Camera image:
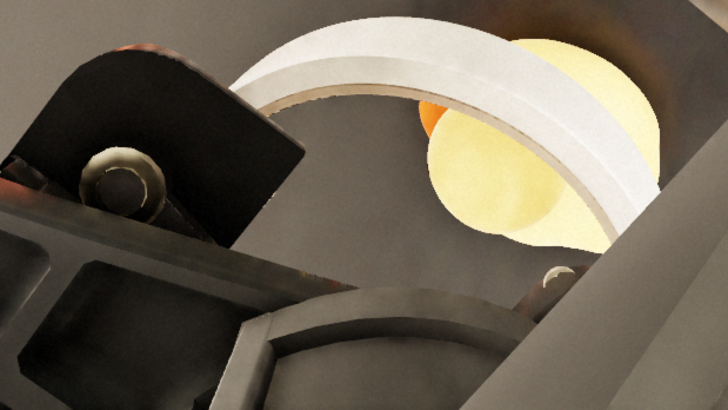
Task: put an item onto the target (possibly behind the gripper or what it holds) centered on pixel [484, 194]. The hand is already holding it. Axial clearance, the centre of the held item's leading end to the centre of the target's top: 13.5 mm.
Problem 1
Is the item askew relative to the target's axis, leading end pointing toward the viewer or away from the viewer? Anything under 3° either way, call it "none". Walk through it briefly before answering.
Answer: If it were straight, the item would be seen about 35° from end-on
It's seen about 34° from end-on
Its tail end leans 35 - 34 = 1° toward the viewer, so its leading end points away from the viewer
Final answer: none
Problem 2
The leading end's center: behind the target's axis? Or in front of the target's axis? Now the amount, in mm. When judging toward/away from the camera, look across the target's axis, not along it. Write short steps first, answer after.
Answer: Leading end at [418, 253], target at [484, 194]
Gap along the axis ≈ 13.5 mm
Pushed straight on, it lands at [436, 217]
Its miss has a component of 40.2 px away from the viewer
Scale that way ≈ 4.52 px/mm
Offset = 40.2 / 4.52 = 8.9 mm
Final answer: Behind, 8.9 mm
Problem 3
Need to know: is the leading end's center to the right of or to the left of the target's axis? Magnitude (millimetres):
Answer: Left, 6.7 mm
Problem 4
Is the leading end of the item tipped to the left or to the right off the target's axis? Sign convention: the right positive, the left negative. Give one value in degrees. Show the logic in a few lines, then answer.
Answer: Leading end at [418, 253]
10 mm back along its center line: [404, 283]
If it were straight, that would be at [404, 283]
The difference has a component of 0.4 px to the right
At about 5.83 px/mm, that's 0.4 / 5.83 = 0.1 mm
Its tail end leans asin(0.1 / 10) = 1° that way, so its leading end points to the left
Final answer: -1
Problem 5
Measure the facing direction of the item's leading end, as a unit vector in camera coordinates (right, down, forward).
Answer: [0.26, -0.43, 0.87]
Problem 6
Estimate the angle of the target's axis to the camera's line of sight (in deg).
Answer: 30°
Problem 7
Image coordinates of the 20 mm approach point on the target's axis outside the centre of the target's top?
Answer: [462, 249]
